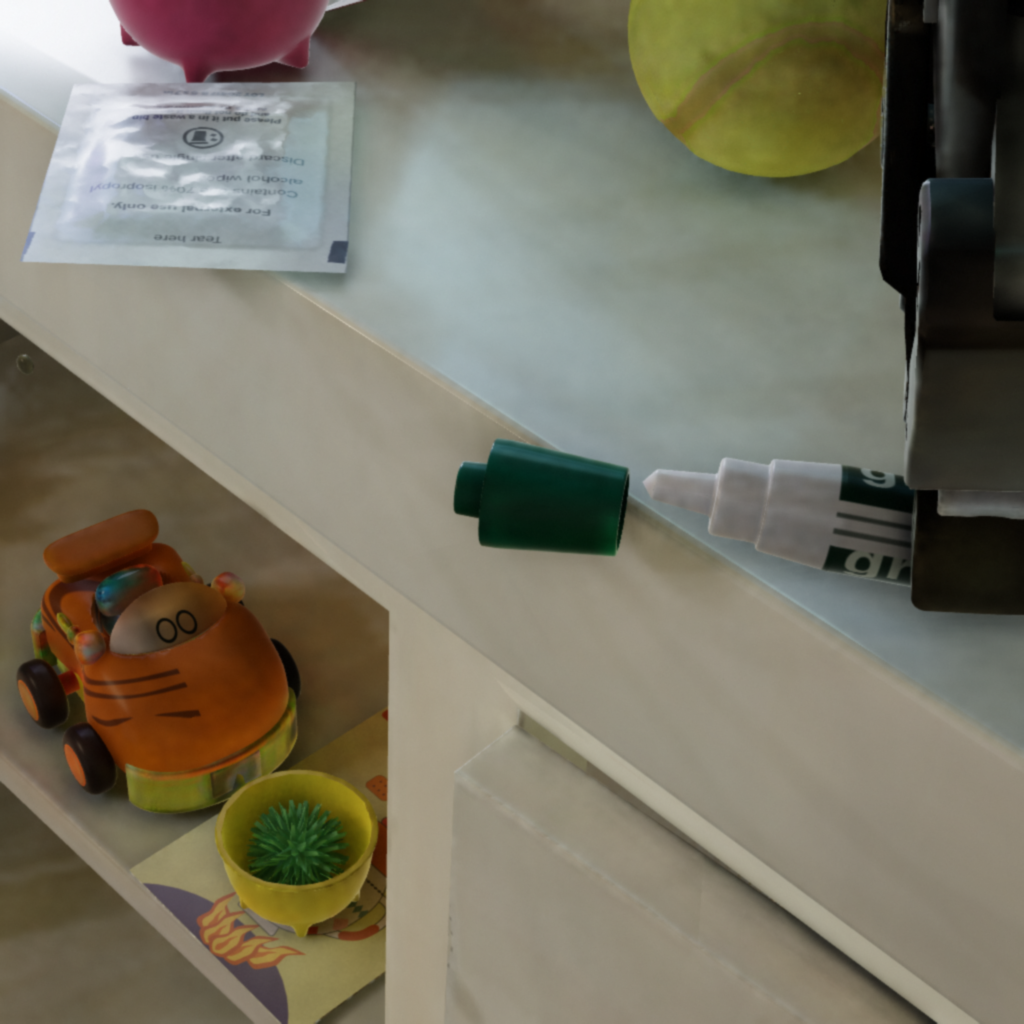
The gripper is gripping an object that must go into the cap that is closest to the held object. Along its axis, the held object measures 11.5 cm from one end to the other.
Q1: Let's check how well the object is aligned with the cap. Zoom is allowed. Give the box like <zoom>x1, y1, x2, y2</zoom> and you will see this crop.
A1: <zoom>610, 340, 840, 570</zoom>
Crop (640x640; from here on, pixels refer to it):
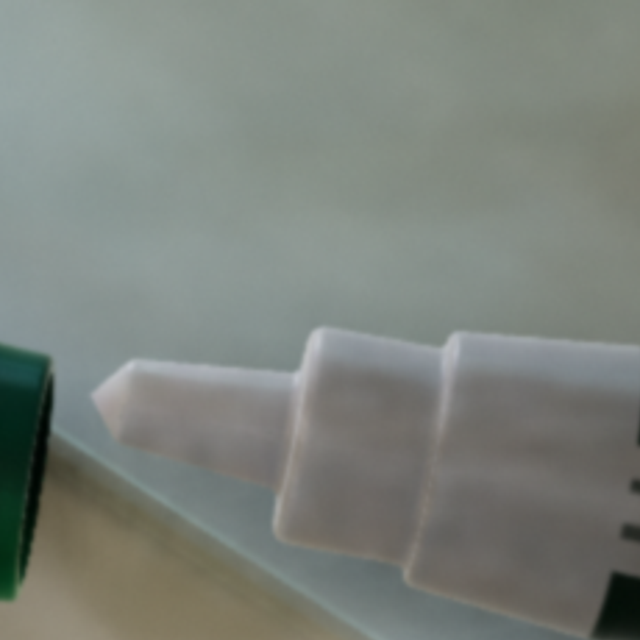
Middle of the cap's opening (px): [35, 479]
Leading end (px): [90, 394]
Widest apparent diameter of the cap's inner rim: 217 px
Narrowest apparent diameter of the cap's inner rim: 14 px
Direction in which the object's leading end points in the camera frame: [-0.98, -0.19, 0.06]
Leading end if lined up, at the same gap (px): [84, 486]
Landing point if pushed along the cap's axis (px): [40, 387]
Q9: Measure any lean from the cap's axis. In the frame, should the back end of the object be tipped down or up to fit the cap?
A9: up
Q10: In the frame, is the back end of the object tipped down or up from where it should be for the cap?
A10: down
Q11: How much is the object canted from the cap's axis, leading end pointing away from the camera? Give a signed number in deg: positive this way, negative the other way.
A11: -4
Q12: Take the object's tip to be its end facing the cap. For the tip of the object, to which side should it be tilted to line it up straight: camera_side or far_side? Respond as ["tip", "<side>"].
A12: ["tip", "far_side"]
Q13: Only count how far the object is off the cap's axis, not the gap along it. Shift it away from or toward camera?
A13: Away
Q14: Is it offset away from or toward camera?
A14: Toward
